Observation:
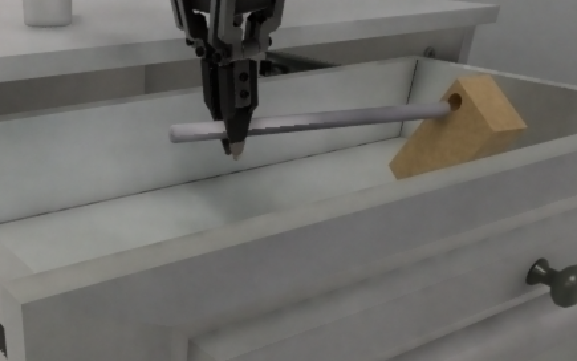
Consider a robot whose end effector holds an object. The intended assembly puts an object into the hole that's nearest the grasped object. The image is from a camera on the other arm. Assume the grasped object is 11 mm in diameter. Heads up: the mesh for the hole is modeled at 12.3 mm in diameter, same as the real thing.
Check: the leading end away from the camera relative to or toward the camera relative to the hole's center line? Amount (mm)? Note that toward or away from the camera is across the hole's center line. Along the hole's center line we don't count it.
Away, 1.6 mm
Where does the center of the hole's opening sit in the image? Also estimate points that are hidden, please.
(454, 102)
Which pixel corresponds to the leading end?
(445, 109)
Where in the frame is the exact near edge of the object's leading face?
(451, 108)
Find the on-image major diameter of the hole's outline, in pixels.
19 px
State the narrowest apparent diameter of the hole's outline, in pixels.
14 px
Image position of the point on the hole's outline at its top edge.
(455, 92)
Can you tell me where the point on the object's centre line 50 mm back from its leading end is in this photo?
(388, 114)
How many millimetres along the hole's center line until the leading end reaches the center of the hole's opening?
6.3 mm
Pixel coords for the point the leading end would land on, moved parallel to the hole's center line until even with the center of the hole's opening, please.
(452, 108)
